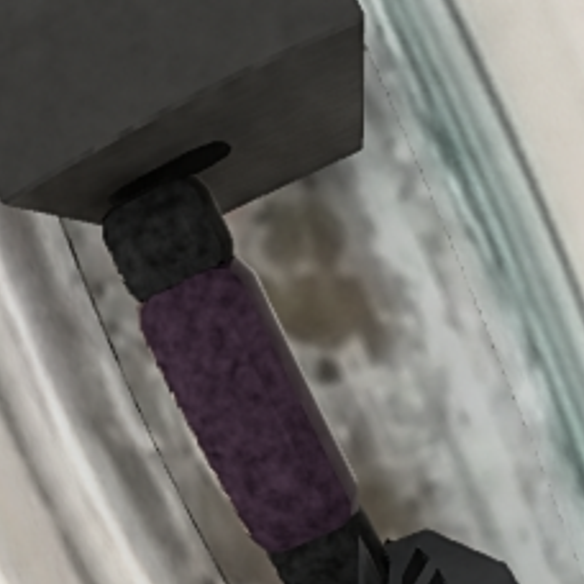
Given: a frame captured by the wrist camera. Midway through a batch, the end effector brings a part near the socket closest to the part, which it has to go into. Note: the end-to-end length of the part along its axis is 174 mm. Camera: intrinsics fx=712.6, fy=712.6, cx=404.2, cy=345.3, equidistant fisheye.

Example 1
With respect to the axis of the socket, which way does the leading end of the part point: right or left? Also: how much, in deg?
0 deg
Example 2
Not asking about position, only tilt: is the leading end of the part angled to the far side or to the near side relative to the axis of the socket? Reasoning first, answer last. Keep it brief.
If it were straight, the part would be seen about 76° from end-on
It's seen about 83° from end-on
Its back end leans 83 - 76 = 7° to the far side, so its leading end points to the near side
Answer: Near side
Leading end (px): [145, 189]
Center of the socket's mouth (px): [170, 174]
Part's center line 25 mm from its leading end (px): [213, 335]
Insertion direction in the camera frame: [-0.42, -0.90, -0.10]
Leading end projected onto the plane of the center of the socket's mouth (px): [143, 184]
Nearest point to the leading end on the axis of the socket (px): [172, 179]
